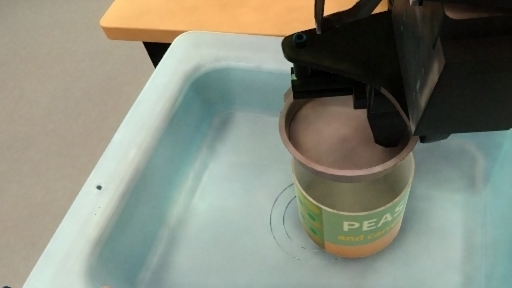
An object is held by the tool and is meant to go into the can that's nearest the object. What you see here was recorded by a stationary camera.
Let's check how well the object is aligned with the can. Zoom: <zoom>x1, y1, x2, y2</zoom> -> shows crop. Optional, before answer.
<zoom>250, 68, 470, 288</zoom>
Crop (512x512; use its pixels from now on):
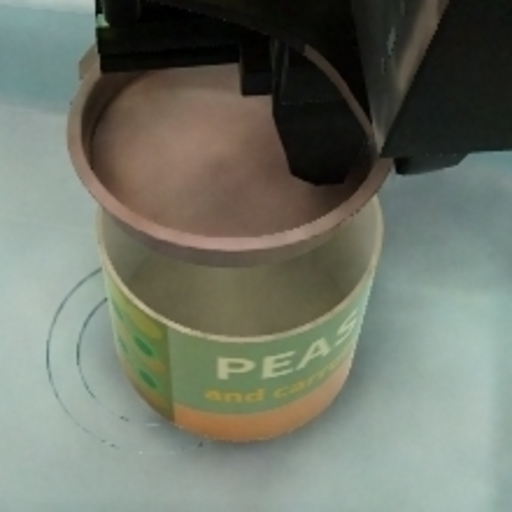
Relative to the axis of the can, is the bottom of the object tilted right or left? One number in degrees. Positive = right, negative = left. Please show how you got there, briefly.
Bottom at (225, 154)
10 mm back along its center line: (226, 122)
If it were straight, that would be at (225, 124)
The difference has a component of 0.6 px right
At about 4.96 px/mm, that's 0.6 / 4.96 = 0.1 mm
Its top leans asin(0.1 / 10) = 1° that way, so its bottom points left
=> -1
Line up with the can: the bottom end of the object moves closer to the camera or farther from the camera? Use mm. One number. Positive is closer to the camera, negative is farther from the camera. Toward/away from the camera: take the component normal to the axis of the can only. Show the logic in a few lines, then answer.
Bottom at (225, 154), can at (235, 216)
Gap along the axis ≈ 17.5 mm
Pushed straight in, it lands at (224, 200)
Its miss has a component of 14.9 px farther from the camera
Scale that way ≈ 3.63 px/mm
Offset = 14.9 / 3.63 = 4.1 mm
=> 4.1
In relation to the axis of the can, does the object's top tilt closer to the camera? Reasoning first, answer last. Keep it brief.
If it were straight, the object would be seen about 38° from end-on
It's seen about 42° from end-on
Its top leans 42 - 38 = 4° farther from the camera, so its bottom points closer to the camera
=> no
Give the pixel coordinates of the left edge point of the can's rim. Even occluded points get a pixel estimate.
(100, 211)
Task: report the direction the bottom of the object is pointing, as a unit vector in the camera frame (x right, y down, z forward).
[0.14, 0.65, 0.75]
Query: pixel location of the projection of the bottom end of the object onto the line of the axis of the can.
(236, 169)
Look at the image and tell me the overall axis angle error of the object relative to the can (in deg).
4°
